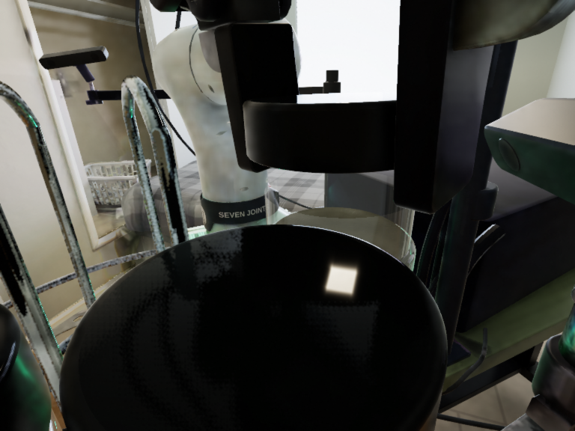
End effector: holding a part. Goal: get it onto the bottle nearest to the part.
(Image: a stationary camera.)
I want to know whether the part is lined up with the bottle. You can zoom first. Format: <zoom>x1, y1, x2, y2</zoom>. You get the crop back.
<zoom>170, 60, 500, 390</zoom>
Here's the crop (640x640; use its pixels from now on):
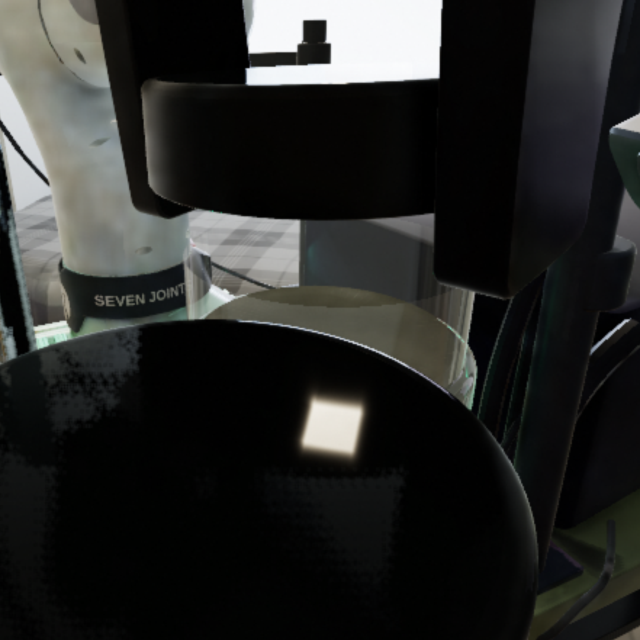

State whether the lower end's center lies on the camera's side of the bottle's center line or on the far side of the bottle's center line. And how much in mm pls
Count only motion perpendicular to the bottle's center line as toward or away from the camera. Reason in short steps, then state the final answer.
Lower end at (324,173), bottle at (322,331)
Gap along the axis ≈ 24.0 mm
Pushed straight on, it lands at (319,339)
Its miss has a component of 8.3 px towards the camera
Scale that way ≈ 3.02 px/mm
Offset = 8.3 / 3.02 = 2.7 mm
Final answer: Camera's side, 2.7 mm

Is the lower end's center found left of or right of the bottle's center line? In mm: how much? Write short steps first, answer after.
Lower end at (324,173), bottle at (322,331)
Gap along the axis ≈ 24.0 mm
Pushed straight on, it lands at (319,339)
Its miss has a component of 2.6 px left
Scale that way ≈ 6.89 px/mm
Offset = 2.6 / 6.89 = 0.4 mm
Final answer: Left, 0.4 mm
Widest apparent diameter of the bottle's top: 260 px
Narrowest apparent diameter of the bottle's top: 114 px
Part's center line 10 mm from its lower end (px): (326,91)
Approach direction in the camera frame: [0.03, 0.92, 0.39]
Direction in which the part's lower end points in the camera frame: [0.04, 0.92, 0.40]
